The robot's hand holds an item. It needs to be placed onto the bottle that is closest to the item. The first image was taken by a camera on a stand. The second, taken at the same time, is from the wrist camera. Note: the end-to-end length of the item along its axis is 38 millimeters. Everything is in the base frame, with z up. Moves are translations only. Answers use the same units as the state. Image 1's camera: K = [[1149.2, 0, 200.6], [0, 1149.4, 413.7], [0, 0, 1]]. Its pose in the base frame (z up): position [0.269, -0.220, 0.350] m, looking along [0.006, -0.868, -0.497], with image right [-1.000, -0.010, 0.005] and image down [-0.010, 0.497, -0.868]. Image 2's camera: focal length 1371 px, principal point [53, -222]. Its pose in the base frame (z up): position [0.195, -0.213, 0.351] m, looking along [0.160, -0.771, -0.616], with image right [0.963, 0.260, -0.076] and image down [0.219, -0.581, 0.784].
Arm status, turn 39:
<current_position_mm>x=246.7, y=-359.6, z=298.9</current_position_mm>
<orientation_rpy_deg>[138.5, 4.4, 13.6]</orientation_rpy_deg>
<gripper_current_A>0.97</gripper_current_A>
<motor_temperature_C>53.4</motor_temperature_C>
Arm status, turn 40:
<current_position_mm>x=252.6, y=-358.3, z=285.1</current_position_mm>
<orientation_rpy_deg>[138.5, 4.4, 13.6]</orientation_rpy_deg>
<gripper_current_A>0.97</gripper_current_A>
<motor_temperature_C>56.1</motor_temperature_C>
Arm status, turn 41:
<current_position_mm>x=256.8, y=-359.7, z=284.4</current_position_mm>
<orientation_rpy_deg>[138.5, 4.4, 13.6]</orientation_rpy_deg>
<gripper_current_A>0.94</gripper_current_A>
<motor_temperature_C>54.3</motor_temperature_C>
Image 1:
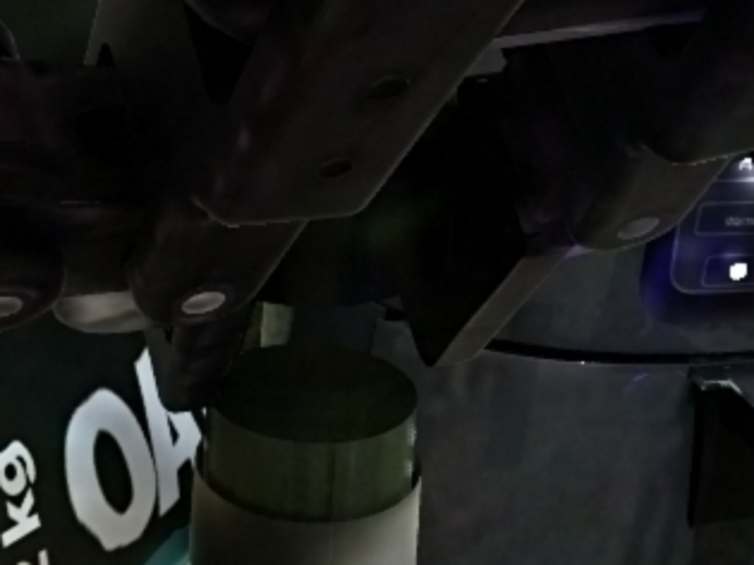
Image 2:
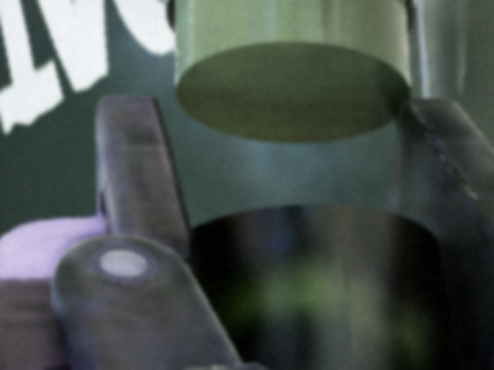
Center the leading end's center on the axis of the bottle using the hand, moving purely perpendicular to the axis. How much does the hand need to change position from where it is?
x=0.2, y=-0.3, z=0.0
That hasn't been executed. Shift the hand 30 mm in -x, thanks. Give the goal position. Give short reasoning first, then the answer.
Now at x=256.8, y=-359.7, z=284.4
Move by x=-30.0, y=0.0, z=0.0
x: 256.8 - 30.0 = 226.8
y: -359.7 + 0.0 = -359.7
z: 284.4 + 0.0 = 284.4
Answer: x=226.8, y=-359.7, z=284.4
